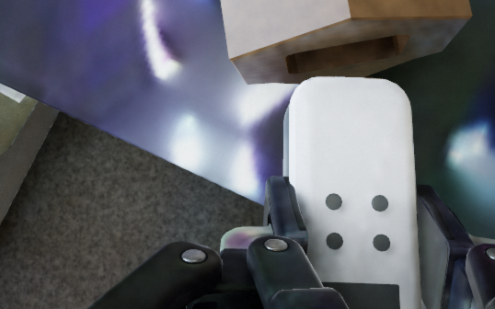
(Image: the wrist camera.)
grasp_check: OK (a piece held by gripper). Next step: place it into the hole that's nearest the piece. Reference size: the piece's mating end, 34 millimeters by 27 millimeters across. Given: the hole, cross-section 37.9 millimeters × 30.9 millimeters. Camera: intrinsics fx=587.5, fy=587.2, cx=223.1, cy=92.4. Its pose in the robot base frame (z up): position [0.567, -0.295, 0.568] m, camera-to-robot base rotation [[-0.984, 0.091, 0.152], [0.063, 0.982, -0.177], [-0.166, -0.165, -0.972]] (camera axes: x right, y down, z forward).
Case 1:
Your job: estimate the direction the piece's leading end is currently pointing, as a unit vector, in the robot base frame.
[-0.08, -0.99, -0.13]

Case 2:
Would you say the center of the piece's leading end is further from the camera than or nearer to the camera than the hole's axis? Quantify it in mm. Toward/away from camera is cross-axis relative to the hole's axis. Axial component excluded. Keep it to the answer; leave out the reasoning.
10.4 mm nearer

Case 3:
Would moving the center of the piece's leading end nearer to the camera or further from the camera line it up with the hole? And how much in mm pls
10.4 mm further

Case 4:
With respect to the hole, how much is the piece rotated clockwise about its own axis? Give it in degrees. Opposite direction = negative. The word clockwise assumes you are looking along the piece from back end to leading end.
9

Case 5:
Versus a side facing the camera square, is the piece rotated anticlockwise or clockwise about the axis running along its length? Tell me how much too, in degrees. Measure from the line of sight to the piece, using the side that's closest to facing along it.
11° clockwise

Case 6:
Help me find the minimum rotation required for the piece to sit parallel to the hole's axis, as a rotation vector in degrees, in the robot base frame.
[-7, -1, 9]

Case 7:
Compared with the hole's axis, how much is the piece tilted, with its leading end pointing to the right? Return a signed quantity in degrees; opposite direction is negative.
8

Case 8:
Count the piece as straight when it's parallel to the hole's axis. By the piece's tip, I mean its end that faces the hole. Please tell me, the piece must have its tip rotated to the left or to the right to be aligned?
To the left.

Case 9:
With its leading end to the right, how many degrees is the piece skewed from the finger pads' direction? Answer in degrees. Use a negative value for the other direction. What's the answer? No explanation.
-1

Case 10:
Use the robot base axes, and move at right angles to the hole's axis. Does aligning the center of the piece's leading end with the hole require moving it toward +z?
No

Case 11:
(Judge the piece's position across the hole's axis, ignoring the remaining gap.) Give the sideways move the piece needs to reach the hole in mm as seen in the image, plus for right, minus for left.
+2.3 mm

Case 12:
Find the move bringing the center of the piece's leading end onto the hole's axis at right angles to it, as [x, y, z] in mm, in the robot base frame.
[-3.0, -0.2, -10.2]

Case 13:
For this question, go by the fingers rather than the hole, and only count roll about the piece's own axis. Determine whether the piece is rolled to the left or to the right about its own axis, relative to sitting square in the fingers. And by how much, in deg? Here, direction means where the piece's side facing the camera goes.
0°

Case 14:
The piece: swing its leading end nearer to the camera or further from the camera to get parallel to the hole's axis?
Nearer

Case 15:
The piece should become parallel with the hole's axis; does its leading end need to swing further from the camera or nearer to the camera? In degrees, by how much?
8° nearer

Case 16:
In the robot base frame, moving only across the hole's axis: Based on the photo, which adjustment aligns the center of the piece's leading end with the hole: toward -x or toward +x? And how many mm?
3.0 mm -x
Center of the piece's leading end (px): (343, 87)
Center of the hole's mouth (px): (344, 55)
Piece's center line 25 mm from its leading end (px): (345, 169)
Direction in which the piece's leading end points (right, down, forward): [0.03, -0.96, 0.29]
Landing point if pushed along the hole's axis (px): (336, 49)
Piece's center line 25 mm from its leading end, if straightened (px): (358, 170)
